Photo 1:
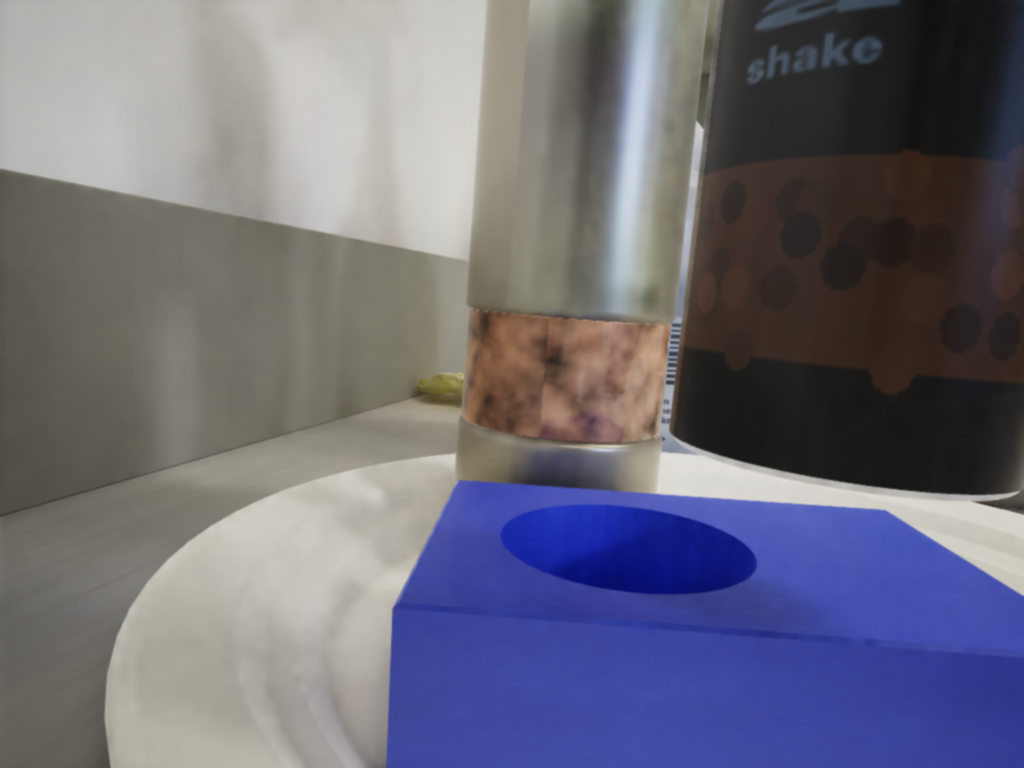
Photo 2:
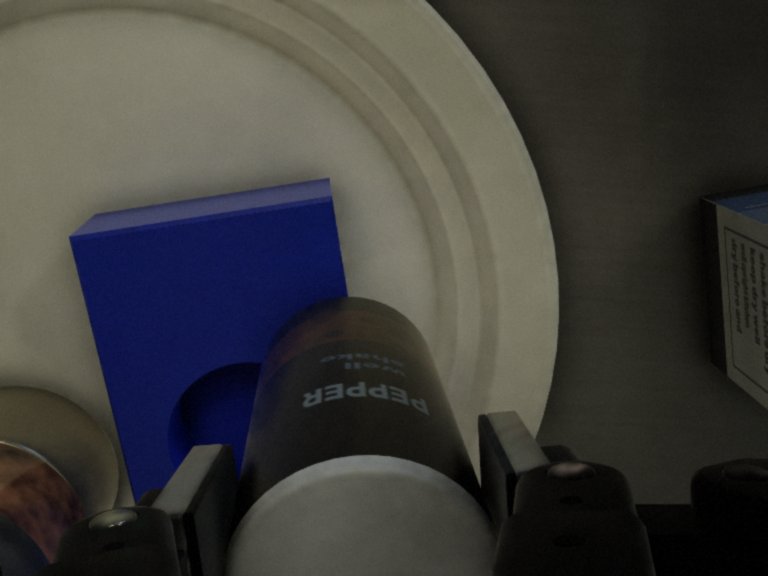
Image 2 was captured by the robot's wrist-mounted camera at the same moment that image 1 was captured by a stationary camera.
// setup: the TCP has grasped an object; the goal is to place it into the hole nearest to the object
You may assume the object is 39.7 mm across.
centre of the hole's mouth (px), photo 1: (625, 541)
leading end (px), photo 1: (830, 457)
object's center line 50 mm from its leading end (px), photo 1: (890, 38)
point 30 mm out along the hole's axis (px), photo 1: (639, 365)
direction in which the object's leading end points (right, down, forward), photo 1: [-0.09, 0.99, 0.12]
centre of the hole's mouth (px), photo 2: (250, 439)
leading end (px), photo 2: (347, 379)
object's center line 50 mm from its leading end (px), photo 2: (355, 477)
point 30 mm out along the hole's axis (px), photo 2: (242, 497)
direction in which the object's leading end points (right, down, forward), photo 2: [-0.07, -0.25, 0.97]
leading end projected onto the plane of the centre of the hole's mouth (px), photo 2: (344, 347)
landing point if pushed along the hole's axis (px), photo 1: (810, 626)

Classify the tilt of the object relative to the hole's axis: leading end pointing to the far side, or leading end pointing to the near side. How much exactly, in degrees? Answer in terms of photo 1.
near side, 0.8°

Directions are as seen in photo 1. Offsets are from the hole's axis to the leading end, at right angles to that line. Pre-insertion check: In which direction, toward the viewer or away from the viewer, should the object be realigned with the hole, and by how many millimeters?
Away from the viewer, 21.6 mm

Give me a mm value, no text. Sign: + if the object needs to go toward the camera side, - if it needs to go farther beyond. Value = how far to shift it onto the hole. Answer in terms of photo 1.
-21.6

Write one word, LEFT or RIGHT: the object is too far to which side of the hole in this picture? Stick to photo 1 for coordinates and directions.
RIGHT

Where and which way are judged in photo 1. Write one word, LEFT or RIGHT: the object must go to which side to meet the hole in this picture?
LEFT

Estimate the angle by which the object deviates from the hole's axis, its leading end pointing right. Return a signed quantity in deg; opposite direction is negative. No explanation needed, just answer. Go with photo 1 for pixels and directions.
-1.5

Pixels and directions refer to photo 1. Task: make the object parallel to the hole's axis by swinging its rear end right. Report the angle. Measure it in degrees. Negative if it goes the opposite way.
-1.5

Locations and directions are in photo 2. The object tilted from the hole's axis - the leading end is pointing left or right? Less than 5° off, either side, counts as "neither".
neither

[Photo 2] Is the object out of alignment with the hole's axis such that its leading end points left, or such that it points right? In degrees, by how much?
right, 0.7°
